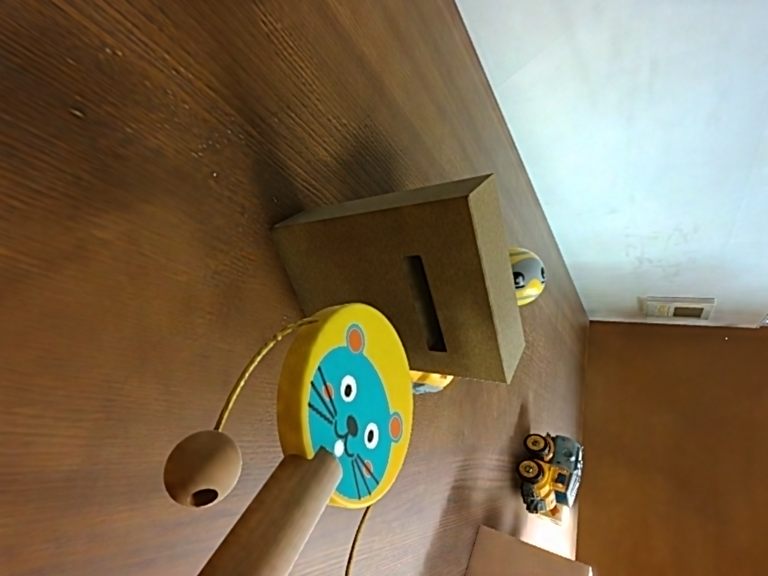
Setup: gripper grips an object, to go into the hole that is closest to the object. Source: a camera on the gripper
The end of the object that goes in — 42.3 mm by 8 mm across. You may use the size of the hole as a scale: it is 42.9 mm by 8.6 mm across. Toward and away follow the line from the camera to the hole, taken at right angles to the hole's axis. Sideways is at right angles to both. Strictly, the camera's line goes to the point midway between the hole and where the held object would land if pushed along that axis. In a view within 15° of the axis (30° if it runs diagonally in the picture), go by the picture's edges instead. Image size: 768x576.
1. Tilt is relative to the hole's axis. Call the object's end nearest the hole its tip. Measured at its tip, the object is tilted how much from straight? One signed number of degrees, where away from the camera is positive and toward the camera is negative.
+7°

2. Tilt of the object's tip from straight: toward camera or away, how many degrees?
Away, 7°

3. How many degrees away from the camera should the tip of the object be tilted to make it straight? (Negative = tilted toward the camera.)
-7°

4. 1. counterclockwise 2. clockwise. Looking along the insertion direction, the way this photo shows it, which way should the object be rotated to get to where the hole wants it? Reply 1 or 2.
2

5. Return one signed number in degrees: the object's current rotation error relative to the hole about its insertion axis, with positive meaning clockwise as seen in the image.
-5

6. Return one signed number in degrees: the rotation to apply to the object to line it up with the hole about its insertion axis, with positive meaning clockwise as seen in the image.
5

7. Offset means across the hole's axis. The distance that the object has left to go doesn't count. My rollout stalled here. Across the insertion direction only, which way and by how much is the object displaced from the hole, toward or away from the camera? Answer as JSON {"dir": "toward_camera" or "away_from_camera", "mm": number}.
{"dir": "toward_camera", "mm": 3.3}

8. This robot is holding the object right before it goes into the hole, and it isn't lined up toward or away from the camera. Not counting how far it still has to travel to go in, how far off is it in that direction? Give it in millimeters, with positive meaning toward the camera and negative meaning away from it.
+3.3 mm

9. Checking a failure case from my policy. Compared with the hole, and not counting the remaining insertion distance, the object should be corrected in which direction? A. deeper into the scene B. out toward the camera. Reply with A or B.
A

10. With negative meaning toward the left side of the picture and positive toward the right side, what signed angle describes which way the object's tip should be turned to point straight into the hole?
+5°

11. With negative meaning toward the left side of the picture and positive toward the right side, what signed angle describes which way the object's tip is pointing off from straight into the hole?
-5°
